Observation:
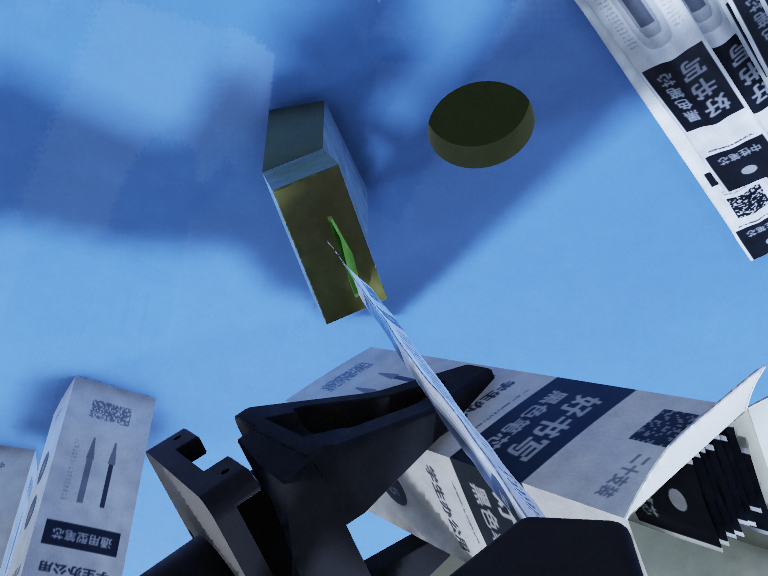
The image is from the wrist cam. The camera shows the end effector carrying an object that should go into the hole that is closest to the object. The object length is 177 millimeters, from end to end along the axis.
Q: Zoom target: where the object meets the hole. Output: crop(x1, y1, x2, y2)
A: crop(230, 160, 500, 430)
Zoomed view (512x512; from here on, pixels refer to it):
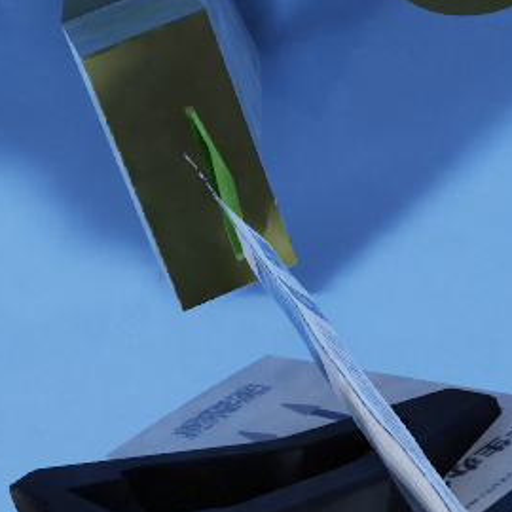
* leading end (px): [225, 210]
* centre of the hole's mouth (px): [222, 182]
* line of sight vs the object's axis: 20.0°
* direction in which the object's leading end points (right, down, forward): [-0.24, -0.30, 0.92]
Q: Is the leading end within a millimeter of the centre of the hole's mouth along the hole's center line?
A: no
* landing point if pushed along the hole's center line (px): [219, 200]
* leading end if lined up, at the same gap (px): [228, 191]
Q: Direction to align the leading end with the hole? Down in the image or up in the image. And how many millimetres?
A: 3.4 mm up
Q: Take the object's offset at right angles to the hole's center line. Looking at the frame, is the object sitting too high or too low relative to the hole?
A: Too low
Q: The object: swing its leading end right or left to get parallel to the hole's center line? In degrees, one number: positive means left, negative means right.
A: 1.2
